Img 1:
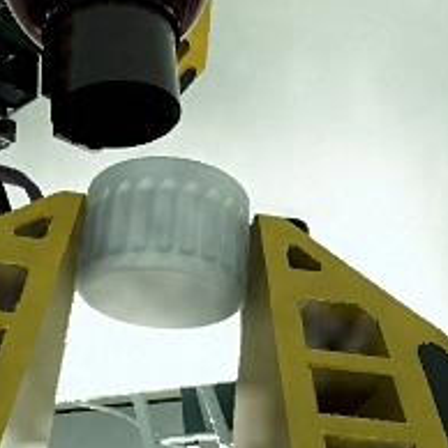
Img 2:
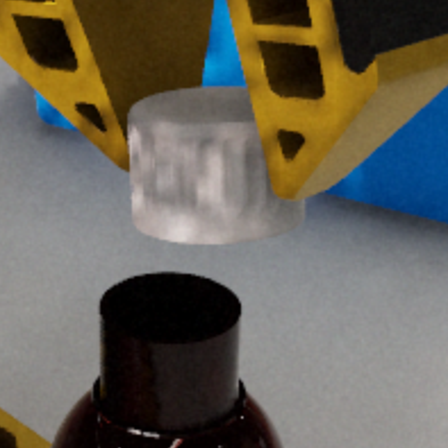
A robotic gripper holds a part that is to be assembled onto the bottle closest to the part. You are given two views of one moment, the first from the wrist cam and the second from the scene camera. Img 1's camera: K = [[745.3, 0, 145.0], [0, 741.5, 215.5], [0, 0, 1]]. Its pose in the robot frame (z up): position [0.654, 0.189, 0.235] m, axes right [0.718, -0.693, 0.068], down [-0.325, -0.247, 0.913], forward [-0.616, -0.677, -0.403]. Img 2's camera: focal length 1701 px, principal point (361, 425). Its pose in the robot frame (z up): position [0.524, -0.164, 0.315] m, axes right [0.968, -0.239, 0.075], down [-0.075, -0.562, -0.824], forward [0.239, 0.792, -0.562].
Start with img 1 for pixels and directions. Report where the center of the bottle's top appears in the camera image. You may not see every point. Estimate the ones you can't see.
(116, 117)

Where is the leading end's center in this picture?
(168, 202)

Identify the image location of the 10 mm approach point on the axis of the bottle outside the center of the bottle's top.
(119, 162)

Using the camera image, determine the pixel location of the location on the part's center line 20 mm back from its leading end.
(159, 302)

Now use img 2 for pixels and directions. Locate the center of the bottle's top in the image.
(170, 306)

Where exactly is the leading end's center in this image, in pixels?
(219, 217)

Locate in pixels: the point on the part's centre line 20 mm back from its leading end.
(214, 103)

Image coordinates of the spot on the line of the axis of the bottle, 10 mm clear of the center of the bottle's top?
(171, 258)

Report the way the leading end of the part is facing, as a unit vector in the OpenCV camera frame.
[0.01, 0.91, 0.41]

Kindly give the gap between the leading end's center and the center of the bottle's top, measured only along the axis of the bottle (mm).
20.0 mm

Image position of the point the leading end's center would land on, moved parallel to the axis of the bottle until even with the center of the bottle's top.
(216, 316)

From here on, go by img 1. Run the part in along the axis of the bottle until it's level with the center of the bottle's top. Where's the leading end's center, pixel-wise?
(159, 109)

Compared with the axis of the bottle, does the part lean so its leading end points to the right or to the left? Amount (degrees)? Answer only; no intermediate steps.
Right, 8.9 degrees

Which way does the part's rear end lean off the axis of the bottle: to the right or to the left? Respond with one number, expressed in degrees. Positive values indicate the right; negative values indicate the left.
-8.9

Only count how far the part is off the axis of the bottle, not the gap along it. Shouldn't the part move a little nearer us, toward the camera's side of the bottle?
No

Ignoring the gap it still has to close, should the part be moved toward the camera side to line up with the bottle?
No

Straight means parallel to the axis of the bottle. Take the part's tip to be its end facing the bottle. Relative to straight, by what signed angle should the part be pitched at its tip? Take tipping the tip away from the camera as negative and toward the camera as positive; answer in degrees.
+6.6°

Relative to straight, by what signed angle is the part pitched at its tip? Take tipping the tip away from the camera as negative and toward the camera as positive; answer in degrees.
-6.6°

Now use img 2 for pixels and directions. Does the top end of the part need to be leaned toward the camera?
Yes

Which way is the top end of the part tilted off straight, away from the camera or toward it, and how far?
Away from the camera, 10.3 degrees
